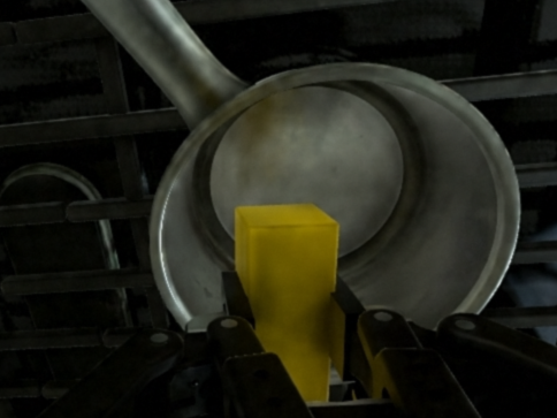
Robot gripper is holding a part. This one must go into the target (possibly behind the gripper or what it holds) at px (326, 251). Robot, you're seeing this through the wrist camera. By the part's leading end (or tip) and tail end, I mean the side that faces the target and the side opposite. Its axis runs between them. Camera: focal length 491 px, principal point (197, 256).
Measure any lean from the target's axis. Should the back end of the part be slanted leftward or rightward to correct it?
It should be slanted leftward.
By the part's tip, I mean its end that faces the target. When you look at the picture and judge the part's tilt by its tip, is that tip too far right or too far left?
The tip is too far left.
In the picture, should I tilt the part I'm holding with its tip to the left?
No
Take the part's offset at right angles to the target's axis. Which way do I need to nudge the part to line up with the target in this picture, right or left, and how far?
Right, 25.0 mm
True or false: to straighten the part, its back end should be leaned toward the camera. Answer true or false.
false
